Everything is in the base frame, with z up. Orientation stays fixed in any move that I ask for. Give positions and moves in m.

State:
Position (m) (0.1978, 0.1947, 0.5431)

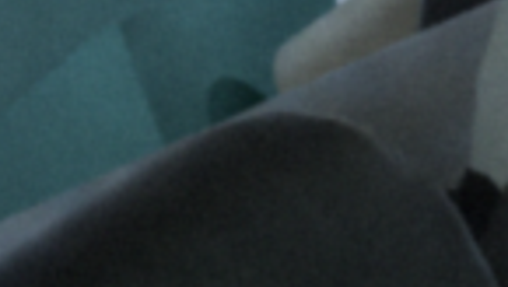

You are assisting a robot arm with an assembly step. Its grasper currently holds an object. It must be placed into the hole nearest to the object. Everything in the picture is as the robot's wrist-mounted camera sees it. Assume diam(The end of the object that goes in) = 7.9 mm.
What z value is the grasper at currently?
0.5431
